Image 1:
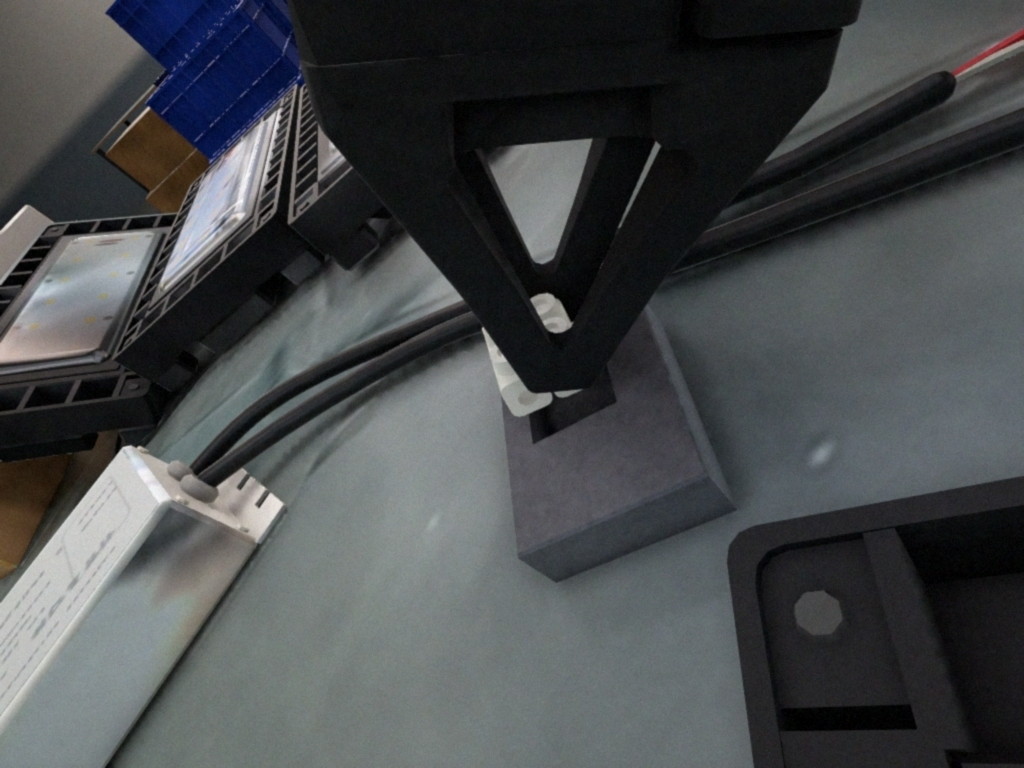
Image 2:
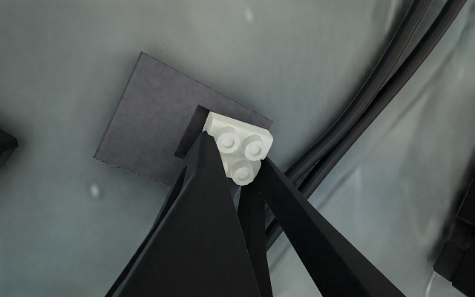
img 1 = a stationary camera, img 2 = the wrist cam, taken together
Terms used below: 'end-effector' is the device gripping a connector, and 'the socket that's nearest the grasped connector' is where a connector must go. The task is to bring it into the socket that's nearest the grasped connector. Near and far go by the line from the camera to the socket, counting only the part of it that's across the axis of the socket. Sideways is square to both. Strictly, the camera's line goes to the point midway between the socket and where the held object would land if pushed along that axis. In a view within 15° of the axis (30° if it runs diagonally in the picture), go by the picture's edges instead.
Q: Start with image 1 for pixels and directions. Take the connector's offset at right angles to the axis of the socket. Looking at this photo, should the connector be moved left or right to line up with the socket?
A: It should be moved right.
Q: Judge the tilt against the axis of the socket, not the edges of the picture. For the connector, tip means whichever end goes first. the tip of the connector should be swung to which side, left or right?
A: right
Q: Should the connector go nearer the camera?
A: Yes
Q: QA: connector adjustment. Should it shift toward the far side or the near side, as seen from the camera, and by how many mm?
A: Near side, 5 mm
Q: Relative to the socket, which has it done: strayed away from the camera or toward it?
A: away
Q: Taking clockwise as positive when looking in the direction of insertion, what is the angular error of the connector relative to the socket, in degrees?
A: -8°
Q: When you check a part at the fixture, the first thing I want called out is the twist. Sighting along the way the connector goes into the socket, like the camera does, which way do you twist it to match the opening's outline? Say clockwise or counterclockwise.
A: clockwise
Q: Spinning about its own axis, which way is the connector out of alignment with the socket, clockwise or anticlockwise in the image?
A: It's out anticlockwise.
